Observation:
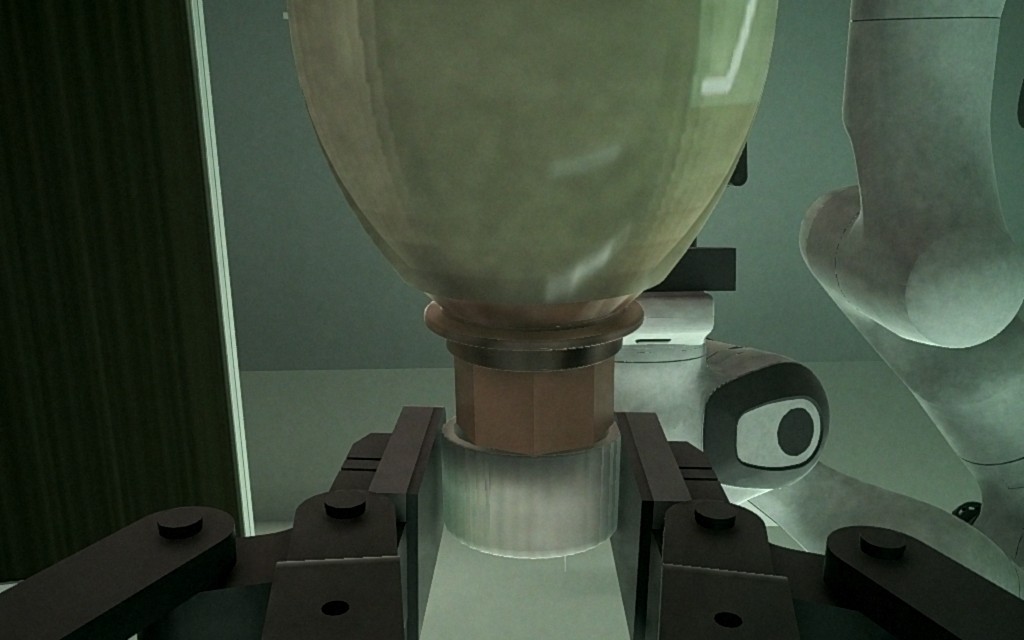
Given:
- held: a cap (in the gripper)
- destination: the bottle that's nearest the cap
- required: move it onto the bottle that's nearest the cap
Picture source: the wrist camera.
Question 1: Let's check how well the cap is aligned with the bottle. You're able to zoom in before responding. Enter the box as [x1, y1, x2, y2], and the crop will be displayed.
[370, 300, 690, 620]
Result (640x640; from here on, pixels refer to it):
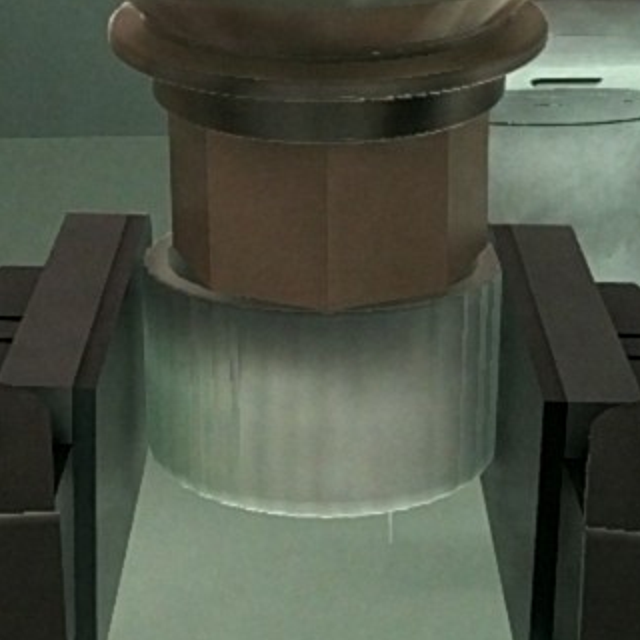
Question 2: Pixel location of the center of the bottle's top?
(330, 246)
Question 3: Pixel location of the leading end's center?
(322, 255)
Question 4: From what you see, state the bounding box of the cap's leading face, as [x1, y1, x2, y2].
[142, 207, 504, 312]
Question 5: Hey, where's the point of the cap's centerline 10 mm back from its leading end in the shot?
(322, 375)
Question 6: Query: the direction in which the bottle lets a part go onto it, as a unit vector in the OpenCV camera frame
[-0.01, -0.96, -0.28]
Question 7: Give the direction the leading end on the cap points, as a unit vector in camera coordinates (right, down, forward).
[0.00, -0.99, -0.17]
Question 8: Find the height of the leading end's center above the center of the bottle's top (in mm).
4 mm
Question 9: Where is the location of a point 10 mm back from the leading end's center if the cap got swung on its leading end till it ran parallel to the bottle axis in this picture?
(323, 370)
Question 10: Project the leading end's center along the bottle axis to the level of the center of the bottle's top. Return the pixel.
(322, 213)
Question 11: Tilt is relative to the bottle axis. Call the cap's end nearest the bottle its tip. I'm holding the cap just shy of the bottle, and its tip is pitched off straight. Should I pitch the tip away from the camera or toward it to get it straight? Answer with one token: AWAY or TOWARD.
TOWARD
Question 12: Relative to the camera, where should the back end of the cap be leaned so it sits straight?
Away from the camera
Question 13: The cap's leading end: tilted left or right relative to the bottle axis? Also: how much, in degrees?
Right, 1°
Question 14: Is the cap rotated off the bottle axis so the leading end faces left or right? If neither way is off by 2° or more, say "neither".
neither
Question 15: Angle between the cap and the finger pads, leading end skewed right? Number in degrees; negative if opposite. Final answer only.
-1
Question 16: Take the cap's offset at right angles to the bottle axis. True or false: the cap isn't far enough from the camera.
False
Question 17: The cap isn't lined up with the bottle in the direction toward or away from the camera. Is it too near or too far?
Too far
